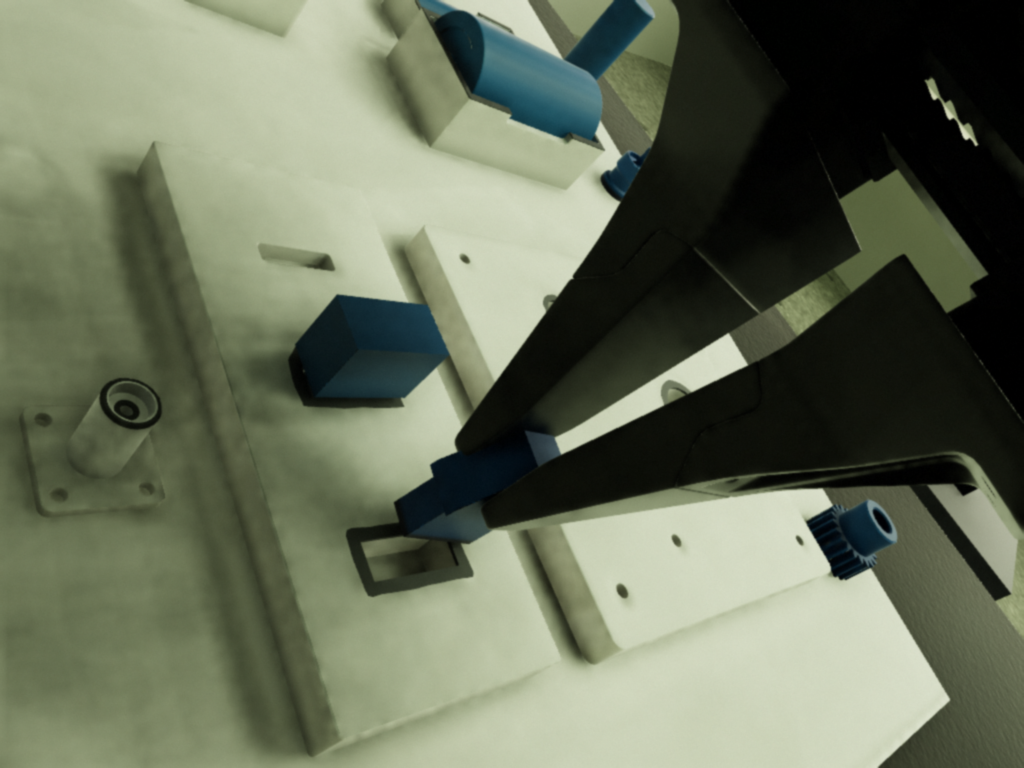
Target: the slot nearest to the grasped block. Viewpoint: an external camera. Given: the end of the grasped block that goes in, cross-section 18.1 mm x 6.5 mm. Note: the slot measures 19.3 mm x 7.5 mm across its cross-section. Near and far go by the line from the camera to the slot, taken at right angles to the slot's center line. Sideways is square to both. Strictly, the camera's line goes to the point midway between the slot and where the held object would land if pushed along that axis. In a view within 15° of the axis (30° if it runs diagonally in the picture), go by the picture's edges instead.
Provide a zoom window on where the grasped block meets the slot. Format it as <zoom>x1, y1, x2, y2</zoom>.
<zoom>280, 440, 550, 710</zoom>
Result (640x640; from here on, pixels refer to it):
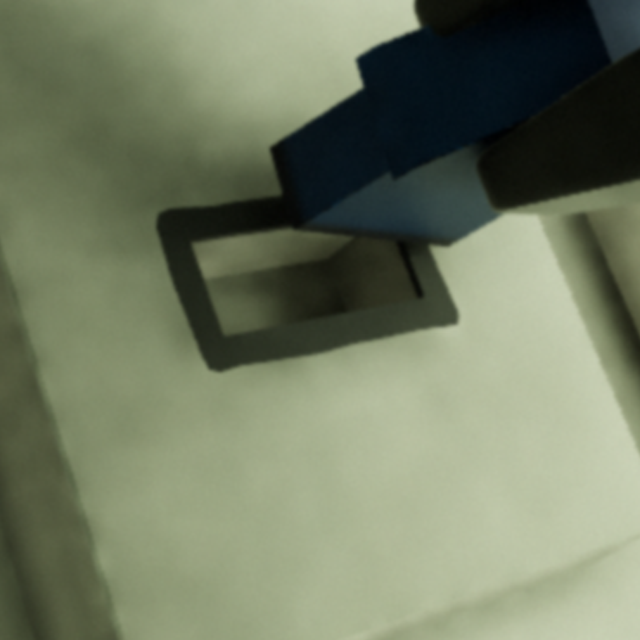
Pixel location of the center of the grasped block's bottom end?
(362, 198)
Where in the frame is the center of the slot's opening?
(312, 269)
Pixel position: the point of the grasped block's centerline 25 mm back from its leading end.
(625, 39)
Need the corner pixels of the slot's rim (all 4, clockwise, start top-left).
(188, 238), (391, 209), (426, 298), (223, 337)
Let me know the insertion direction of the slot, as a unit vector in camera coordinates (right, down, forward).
[-0.63, 0.55, 0.56]
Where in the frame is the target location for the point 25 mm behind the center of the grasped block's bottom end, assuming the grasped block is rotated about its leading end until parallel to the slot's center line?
(576, 30)
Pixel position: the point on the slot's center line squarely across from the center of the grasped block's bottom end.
(337, 250)
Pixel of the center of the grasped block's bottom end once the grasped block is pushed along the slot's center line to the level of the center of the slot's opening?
(337, 218)
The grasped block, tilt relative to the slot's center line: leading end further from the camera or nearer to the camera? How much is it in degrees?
nearer, 11°
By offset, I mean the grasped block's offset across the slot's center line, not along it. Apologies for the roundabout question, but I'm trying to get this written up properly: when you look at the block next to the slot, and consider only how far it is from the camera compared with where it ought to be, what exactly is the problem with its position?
It's too far from the camera
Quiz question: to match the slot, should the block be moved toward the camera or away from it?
Toward it
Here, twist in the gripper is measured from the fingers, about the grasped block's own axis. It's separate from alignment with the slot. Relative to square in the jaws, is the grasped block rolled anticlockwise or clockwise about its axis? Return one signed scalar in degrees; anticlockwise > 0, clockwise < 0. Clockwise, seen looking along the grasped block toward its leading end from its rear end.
-5
